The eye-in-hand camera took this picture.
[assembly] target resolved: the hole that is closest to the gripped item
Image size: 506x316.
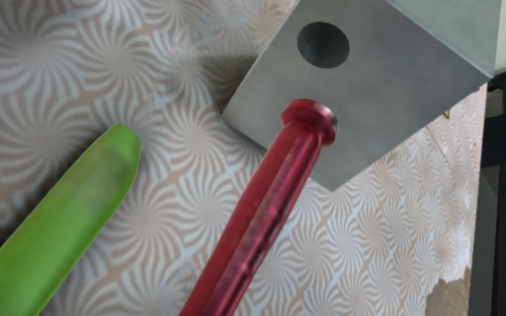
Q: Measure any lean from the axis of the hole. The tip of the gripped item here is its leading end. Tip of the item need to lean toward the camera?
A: No
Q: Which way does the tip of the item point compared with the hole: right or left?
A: Right
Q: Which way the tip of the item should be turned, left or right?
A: It should be turned to the left.
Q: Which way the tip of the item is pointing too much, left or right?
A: It points too much to the right.
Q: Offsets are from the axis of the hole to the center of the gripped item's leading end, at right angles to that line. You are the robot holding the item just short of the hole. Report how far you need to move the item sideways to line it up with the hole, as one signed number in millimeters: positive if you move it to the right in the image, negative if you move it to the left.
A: -5.5 mm
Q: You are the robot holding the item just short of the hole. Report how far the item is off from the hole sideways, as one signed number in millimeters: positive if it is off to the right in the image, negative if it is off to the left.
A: +5.5 mm
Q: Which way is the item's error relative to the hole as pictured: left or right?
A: Right
